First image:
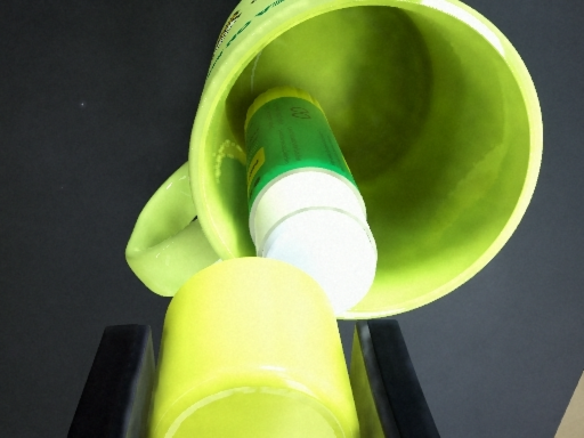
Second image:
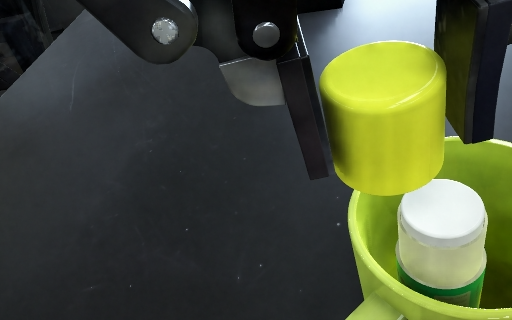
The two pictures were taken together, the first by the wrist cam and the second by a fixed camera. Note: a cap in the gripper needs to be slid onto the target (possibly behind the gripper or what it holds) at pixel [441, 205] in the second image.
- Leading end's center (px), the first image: (250, 331)
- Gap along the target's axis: 2.4 cm
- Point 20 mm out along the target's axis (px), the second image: (442, 160)
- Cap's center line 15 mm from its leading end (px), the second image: (382, 116)
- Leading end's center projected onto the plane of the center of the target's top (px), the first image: (248, 265)
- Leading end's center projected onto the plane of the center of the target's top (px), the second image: (390, 210)
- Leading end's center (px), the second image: (386, 156)
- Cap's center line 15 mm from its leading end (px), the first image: (252, 387)
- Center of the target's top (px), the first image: (320, 272)
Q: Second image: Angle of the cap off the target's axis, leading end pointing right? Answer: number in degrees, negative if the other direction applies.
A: 0
